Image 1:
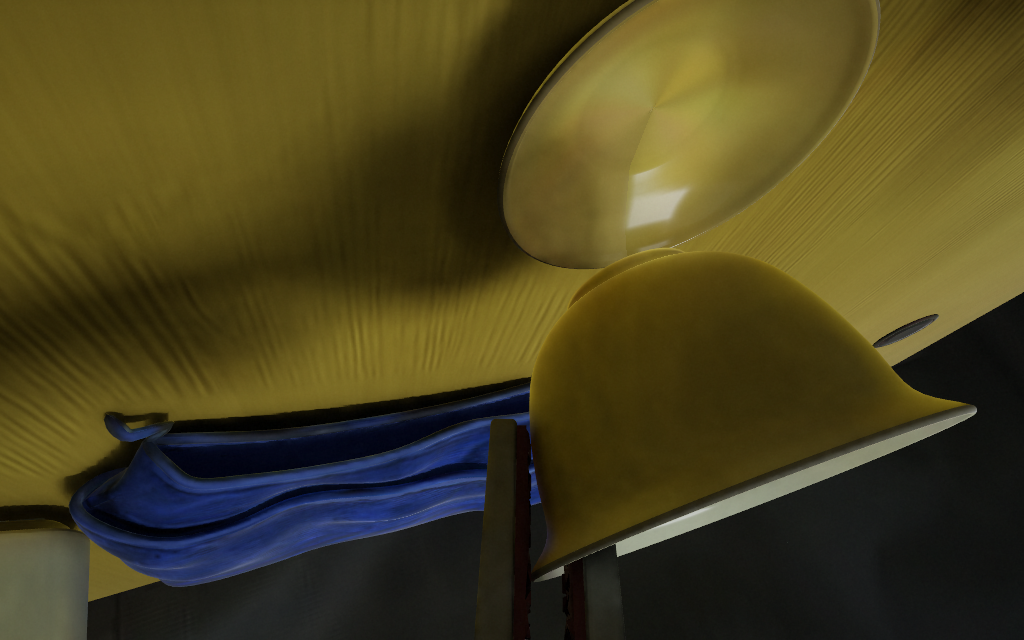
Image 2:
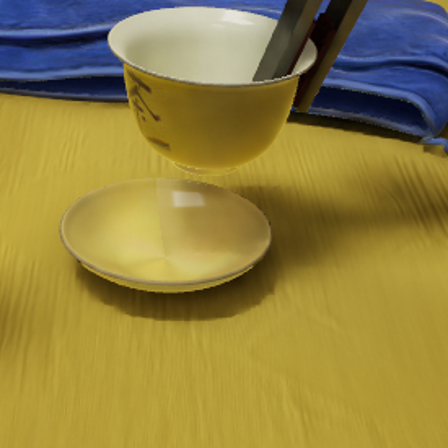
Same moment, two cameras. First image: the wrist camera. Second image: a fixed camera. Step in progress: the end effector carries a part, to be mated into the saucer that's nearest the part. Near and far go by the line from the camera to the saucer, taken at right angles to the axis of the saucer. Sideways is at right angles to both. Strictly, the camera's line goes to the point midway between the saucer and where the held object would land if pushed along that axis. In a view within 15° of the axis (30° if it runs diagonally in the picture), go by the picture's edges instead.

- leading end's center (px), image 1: (628, 289)
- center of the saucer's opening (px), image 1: (682, 153)
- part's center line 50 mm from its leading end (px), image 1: (724, 481)
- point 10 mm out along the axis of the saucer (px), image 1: (700, 183)
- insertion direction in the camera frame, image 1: [-0.32, -0.84, 0.44]
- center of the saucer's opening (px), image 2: (166, 226)
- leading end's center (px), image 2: (206, 159)
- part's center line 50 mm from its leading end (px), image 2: (212, 54)
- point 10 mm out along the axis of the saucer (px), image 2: (167, 206)
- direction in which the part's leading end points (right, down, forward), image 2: [-0.08, 0.81, 0.58]
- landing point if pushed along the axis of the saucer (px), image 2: (203, 204)
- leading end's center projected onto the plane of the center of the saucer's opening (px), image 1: (592, 218)
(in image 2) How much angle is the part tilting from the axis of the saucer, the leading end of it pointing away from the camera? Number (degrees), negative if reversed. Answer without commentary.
0.5
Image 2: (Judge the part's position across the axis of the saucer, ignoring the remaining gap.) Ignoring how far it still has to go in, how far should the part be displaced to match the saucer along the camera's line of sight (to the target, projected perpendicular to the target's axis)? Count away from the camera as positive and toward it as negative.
-21.9 mm
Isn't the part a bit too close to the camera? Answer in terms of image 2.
No
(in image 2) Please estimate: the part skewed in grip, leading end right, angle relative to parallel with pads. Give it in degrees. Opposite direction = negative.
19.3
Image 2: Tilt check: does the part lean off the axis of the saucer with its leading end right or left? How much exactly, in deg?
left, 0.6°
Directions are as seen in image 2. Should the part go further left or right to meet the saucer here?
left
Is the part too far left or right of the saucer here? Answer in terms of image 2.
right
